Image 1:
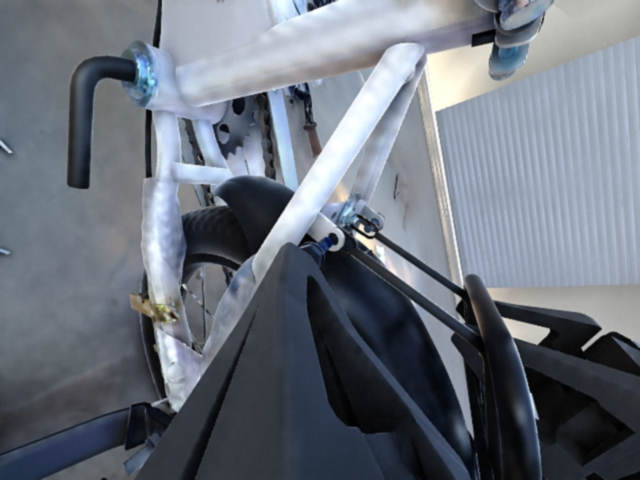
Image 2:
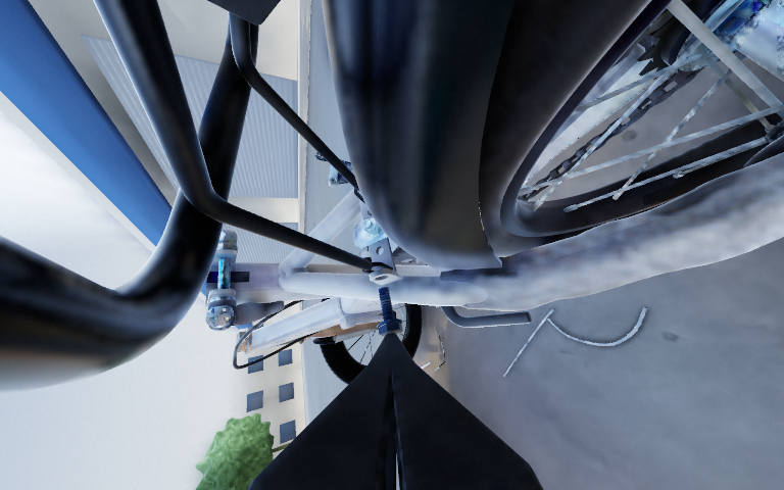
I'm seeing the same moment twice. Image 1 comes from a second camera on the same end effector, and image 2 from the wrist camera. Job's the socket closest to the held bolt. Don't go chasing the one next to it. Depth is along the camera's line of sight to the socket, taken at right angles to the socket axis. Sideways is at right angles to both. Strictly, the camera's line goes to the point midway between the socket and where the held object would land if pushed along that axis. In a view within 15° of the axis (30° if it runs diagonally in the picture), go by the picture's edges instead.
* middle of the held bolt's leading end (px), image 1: (327, 242)
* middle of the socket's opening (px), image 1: (332, 239)
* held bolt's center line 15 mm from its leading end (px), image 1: (314, 253)
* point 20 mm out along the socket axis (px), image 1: (311, 248)
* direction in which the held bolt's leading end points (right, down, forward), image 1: [0.40, -0.30, 0.87]
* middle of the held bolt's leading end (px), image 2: (383, 289)
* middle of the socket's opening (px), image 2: (381, 277)
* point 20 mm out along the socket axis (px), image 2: (389, 316)
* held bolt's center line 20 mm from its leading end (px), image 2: (390, 329)
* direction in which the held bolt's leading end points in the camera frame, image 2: [-0.19, -0.83, 0.53]
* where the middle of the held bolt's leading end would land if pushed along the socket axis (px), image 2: (381, 277)
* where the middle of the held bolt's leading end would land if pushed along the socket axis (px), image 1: (332, 240)

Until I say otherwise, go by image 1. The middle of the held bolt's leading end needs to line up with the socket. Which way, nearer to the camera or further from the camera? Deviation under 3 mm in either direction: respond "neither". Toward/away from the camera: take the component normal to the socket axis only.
neither

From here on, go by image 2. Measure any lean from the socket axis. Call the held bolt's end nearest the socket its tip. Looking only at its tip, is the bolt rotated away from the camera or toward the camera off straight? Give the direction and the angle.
Away from the camera, 8°
